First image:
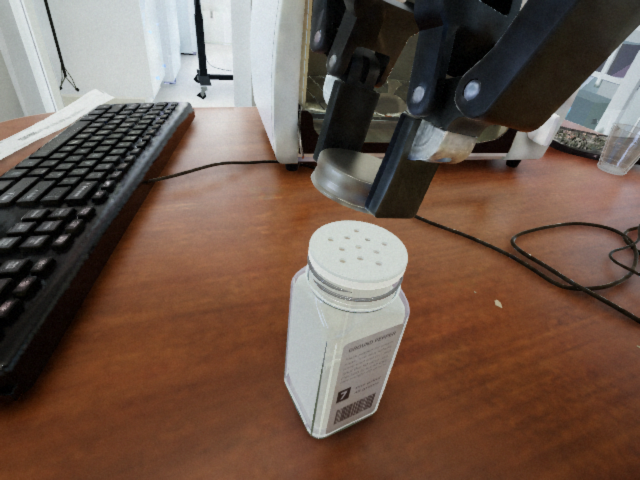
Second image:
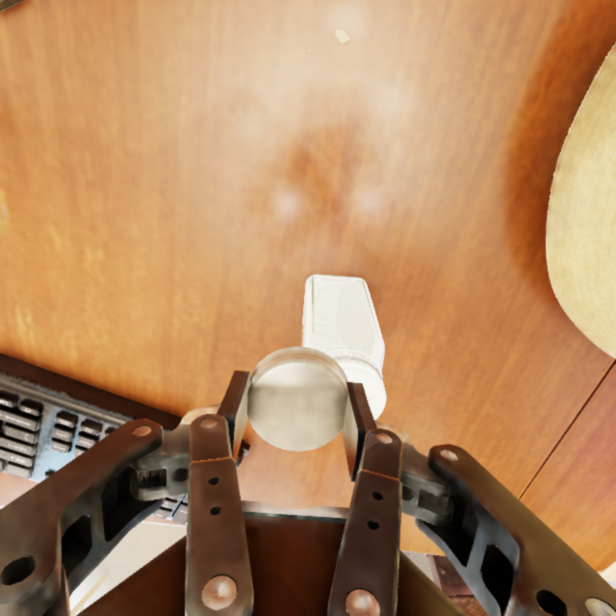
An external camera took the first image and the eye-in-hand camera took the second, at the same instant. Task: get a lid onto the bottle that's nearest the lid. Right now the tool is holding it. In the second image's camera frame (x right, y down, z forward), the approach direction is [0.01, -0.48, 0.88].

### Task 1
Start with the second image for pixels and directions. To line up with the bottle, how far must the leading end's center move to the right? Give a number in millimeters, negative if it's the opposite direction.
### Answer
21
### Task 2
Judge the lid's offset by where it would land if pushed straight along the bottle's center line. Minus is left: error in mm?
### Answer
-21 mm
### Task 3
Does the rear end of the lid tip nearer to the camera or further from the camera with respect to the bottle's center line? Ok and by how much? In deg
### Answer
Nearer, 12 degrees
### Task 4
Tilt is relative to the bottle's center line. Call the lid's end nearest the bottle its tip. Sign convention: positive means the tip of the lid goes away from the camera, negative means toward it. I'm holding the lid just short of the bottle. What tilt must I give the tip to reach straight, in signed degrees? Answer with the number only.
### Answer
-12
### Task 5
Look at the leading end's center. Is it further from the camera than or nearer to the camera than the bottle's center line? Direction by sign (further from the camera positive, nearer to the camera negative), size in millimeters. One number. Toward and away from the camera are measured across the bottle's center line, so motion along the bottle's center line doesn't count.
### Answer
-16
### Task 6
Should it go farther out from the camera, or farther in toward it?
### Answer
Farther out from the camera, 16 mm.
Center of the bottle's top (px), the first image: (358,246)
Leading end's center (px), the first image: (359,191)
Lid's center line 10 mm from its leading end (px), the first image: (366,170)
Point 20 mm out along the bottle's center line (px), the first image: (367,203)
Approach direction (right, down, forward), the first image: [-0.10, 0.81, 0.58]
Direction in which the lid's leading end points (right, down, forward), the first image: [-0.28, 0.84, 0.47]
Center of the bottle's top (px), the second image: (345,401)
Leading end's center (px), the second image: (298,393)
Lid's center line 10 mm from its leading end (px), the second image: (298,405)
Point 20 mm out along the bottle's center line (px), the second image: (348,433)
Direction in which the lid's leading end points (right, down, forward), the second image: [0.00, -0.28, 0.96]
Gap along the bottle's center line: 11 mm
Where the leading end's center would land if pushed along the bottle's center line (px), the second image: (299,377)
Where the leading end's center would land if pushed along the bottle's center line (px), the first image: (355,212)
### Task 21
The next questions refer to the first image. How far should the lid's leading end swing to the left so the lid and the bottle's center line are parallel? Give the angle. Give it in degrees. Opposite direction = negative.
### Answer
-9
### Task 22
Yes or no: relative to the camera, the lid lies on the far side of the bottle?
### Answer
Yes
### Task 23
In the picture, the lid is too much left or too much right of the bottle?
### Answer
Too much left
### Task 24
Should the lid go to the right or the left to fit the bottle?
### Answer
It should go to the right.
